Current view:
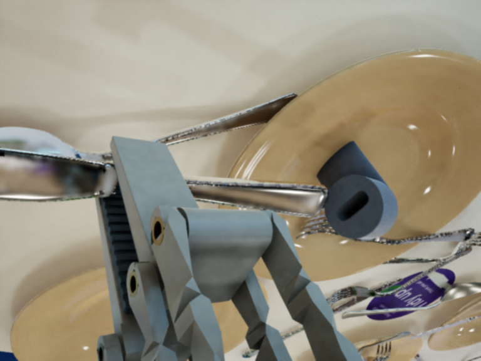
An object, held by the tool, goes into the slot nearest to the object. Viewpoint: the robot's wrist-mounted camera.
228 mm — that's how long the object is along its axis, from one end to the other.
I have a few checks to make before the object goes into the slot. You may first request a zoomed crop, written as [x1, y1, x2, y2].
[210, 100, 420, 310]
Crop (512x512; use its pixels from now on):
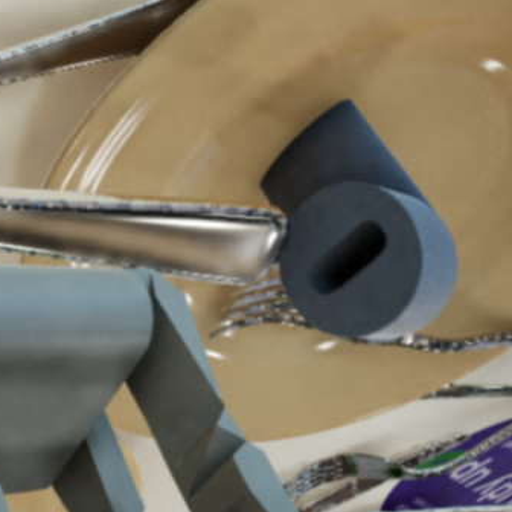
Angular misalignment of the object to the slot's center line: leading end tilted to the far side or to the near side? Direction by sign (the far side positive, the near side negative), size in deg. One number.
-12
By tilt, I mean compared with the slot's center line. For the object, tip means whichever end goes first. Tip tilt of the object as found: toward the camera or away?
As found, the tip is tilted 12° toward the camera.
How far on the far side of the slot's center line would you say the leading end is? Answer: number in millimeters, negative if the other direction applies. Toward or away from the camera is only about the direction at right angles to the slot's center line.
2
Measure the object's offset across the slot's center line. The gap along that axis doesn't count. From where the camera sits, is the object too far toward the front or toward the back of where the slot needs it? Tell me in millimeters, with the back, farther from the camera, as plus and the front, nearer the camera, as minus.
+2 mm
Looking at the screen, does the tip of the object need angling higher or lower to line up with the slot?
Lower
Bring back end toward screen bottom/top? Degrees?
Toward screen top, 2°
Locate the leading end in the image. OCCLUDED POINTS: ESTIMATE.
(279, 248)
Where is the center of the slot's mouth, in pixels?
(346, 258)
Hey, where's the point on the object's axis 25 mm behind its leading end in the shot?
(194, 239)
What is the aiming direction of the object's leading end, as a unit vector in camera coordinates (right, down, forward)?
[0.82, 0.11, 0.56]
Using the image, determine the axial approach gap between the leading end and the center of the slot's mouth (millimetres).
28 mm
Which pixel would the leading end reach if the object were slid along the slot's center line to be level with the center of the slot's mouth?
(340, 257)
